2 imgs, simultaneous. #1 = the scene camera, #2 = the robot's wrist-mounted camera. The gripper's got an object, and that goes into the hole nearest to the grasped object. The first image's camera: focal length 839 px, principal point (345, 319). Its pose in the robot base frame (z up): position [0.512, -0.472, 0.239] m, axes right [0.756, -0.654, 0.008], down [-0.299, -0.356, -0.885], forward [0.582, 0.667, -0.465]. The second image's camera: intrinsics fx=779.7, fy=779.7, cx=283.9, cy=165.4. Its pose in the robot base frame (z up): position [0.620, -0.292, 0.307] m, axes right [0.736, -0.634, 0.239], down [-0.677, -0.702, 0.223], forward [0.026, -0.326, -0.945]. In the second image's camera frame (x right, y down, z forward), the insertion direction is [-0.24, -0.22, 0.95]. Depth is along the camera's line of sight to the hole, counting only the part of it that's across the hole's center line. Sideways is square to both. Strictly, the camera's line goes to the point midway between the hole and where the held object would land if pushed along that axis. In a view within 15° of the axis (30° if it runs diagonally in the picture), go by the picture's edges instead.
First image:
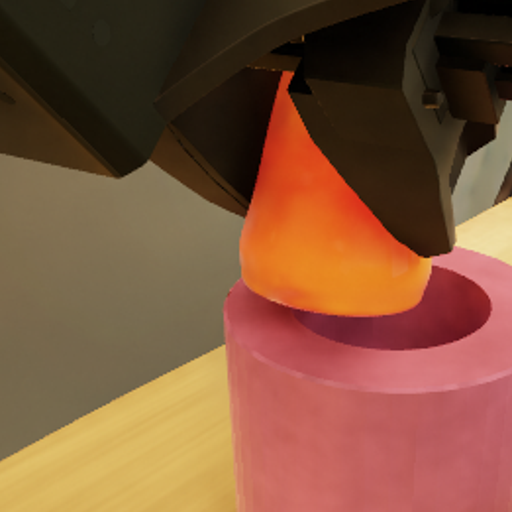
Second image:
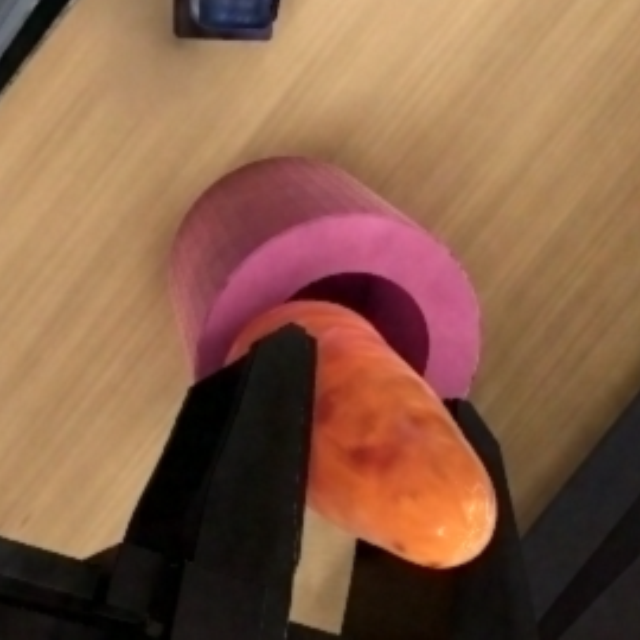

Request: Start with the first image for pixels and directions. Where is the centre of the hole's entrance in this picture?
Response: (390, 300)
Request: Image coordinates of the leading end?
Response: (331, 291)
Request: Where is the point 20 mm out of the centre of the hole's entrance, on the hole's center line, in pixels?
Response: (394, 192)
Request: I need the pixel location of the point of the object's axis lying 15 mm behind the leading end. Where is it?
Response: (341, 207)
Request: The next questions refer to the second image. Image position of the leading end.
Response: (296, 379)
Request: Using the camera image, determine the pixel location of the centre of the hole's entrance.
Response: (344, 358)
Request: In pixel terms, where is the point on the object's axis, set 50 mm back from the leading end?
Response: (434, 500)
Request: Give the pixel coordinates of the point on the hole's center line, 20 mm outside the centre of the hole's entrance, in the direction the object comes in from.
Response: (380, 410)
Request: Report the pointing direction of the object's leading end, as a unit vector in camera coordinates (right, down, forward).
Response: [-0.35, -0.06, 0.94]
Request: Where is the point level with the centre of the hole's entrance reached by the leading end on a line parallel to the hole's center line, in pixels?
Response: (293, 373)
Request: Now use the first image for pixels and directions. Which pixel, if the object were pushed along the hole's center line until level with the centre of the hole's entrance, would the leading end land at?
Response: (331, 304)
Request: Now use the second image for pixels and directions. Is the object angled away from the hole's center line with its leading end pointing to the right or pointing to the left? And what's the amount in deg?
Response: Left, 10°
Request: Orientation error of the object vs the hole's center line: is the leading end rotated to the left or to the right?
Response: Left
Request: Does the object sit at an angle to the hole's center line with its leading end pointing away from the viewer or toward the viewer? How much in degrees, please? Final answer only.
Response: Away, 5°
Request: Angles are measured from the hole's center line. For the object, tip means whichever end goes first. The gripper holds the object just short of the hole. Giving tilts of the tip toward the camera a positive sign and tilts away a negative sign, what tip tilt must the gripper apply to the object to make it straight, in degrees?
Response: +5°
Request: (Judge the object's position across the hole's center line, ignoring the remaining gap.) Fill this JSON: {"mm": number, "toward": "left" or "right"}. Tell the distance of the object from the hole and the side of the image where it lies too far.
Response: {"mm": 10.2, "toward": "left"}
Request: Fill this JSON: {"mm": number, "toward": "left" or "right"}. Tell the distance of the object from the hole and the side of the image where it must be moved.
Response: {"mm": 10.2, "toward": "right"}
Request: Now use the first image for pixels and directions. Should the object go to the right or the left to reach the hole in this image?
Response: The right
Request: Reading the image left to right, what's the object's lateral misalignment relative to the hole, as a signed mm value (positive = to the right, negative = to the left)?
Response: -10.4 mm
